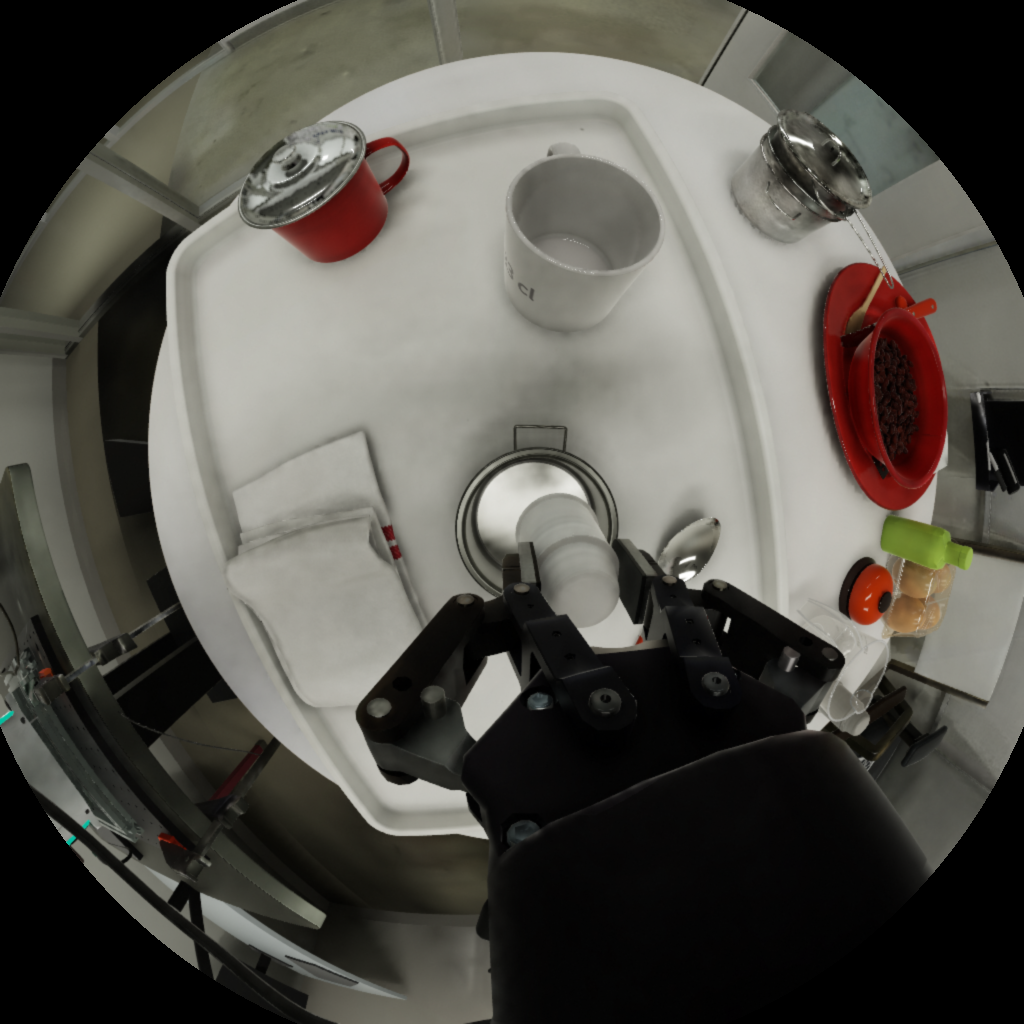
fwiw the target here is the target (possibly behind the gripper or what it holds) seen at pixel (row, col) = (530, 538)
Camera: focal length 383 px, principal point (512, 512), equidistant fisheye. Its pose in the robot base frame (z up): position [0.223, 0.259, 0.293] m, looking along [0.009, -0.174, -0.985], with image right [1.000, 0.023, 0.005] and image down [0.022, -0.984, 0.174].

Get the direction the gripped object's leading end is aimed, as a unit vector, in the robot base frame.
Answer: [-0.05, 0.17, -0.98]

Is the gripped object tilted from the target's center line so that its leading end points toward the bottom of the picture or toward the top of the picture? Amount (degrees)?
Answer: 10 degrees up

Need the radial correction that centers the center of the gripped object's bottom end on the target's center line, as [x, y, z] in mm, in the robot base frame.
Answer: [-8.5, -3.7, 0.0]

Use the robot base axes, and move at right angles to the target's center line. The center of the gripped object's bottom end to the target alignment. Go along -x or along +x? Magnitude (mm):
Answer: 8.5 mm -x

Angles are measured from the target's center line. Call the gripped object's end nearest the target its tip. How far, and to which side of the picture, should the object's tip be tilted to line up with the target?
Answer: 3° to the right

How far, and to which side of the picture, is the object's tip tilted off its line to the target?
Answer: 3° to the left

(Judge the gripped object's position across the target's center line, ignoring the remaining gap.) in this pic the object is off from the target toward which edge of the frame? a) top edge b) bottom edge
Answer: a

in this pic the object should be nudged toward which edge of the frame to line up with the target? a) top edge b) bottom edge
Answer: b

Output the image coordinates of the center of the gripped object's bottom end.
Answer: (557, 532)

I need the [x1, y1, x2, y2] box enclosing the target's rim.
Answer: [464, 456, 610, 599]

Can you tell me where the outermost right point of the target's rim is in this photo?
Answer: (611, 530)

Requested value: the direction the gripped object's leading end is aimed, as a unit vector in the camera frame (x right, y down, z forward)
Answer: [-0.06, -0.34, 0.94]

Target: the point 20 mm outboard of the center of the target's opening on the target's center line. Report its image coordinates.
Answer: (541, 539)

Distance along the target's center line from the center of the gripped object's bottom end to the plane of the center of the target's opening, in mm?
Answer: Unclear when looking along the axis: about 17 to 41 mm. A side view would settle it.

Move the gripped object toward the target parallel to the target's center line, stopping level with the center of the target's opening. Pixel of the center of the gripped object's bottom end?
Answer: (553, 525)
